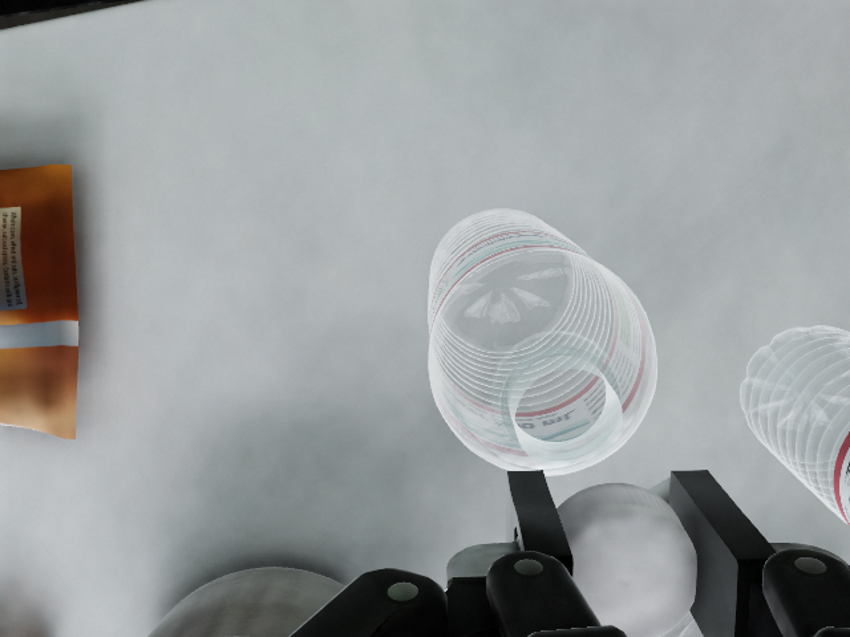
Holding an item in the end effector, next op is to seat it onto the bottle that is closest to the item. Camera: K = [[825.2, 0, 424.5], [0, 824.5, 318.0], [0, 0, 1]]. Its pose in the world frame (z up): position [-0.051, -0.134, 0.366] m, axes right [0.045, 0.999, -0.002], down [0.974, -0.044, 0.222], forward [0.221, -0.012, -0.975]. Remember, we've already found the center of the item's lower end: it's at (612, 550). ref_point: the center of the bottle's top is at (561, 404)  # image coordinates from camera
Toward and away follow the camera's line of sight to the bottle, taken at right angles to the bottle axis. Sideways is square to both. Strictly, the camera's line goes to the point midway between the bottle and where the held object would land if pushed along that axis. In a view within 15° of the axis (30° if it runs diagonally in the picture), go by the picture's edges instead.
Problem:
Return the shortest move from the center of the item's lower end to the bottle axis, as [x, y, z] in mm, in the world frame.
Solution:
[-15.3, -3.1, 0.0]
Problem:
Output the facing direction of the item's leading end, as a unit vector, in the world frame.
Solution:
[0.01, 0.01, -1.00]
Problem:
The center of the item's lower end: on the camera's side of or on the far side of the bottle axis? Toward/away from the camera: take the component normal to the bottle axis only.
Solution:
far side
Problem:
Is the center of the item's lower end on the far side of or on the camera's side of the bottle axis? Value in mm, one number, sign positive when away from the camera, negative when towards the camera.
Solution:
+15
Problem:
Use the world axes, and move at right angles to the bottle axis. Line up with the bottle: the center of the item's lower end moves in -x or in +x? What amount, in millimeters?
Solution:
15 mm -x
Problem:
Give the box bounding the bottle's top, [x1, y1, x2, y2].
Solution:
[501, 347, 620, 460]
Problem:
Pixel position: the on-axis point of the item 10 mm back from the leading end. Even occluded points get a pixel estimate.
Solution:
(624, 577)
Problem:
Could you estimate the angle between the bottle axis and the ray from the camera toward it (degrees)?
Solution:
21
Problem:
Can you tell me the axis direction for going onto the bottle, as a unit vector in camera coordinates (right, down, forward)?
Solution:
[0.00, -0.22, 0.98]
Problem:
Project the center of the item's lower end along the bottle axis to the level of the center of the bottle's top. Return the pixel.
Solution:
(574, 465)
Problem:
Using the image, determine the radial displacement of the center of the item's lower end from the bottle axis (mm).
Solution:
16
